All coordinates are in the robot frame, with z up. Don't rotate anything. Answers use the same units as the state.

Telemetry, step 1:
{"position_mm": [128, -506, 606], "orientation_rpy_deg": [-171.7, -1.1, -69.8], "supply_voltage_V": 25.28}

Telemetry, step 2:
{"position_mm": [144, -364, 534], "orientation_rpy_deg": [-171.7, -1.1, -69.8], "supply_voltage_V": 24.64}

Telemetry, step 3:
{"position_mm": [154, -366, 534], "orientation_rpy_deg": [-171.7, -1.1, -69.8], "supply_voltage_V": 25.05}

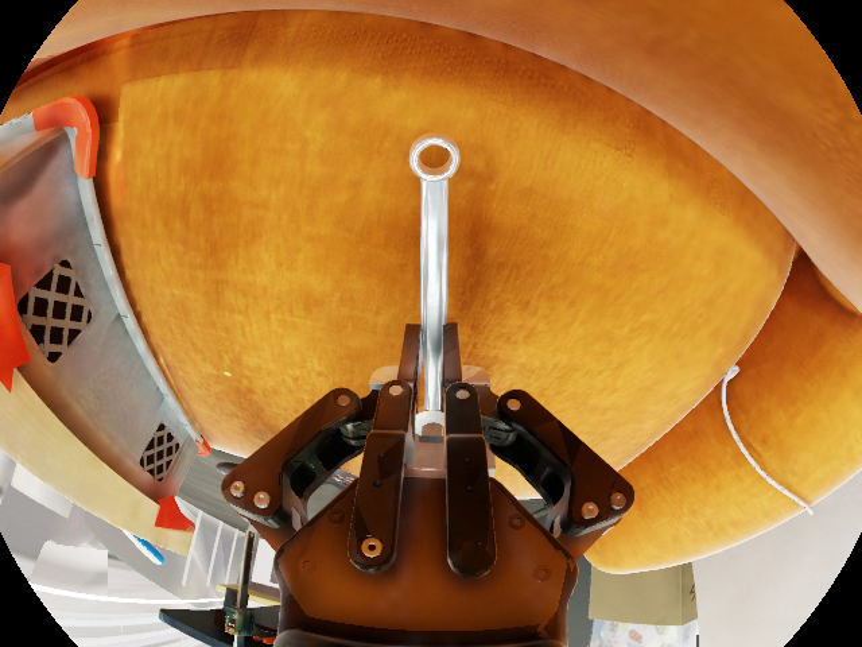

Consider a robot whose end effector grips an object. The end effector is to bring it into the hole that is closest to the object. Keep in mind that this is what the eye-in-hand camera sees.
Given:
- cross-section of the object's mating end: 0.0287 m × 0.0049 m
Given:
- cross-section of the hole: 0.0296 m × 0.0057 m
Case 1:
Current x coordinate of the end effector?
154 mm
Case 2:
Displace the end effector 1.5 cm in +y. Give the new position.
[154, -351, 534]
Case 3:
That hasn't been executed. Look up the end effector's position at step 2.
[144, -364, 534]
